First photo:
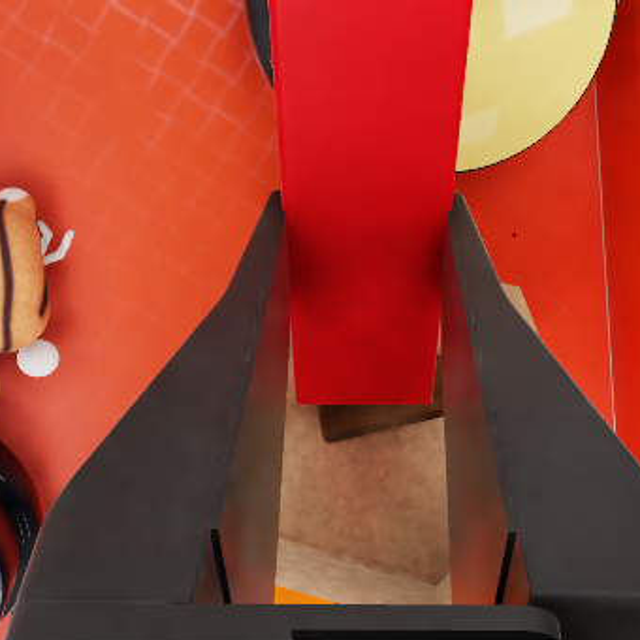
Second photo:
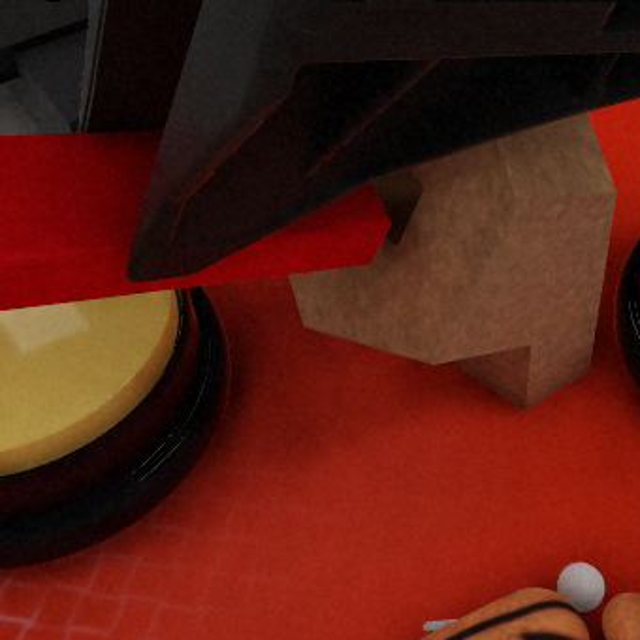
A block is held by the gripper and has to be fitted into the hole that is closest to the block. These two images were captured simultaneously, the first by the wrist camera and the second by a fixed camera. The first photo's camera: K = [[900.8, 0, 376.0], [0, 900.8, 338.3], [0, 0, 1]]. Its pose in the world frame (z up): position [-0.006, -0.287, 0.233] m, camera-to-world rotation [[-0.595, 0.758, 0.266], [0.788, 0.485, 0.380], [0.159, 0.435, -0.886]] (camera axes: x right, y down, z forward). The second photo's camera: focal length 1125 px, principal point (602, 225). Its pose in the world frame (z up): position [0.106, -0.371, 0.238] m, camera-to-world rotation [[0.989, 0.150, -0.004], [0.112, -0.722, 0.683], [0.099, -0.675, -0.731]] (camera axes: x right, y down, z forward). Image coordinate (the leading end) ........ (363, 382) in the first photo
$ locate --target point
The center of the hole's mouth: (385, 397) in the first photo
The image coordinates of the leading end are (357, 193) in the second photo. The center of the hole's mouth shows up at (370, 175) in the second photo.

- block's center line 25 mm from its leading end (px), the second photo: (241, 202)
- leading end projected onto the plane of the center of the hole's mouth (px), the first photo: (365, 395)
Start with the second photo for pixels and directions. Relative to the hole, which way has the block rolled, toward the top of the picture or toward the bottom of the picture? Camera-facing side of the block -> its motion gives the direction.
down
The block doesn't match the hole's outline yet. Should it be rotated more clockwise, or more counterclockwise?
It should be rotated more counterclockwise.
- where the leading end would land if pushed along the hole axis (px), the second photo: (378, 192)
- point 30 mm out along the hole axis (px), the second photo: (248, 178)
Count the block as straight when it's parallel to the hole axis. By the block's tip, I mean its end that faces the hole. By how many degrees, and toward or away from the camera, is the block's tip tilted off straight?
11 degrees, toward the camera.
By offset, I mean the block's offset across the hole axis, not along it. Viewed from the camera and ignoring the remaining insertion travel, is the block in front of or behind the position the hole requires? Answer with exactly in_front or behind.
in_front
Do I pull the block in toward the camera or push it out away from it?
Push it out away from the camera, 2.3 mm.
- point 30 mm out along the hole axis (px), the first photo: (374, 317)
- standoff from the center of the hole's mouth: 5.6 mm
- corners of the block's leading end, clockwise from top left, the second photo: (341, 121), (395, 223), (372, 267), (322, 166)
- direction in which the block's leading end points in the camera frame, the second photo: [0.75, -0.09, 0.65]
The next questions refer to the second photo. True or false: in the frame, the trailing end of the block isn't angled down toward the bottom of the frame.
False
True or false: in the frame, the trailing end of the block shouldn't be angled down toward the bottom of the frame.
True
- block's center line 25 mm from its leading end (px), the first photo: (364, 297)
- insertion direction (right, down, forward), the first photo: [0.08, 0.56, 0.82]
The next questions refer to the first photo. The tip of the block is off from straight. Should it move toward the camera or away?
away
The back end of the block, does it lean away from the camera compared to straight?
Yes
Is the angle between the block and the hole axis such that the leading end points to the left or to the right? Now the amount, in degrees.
left, 7 degrees
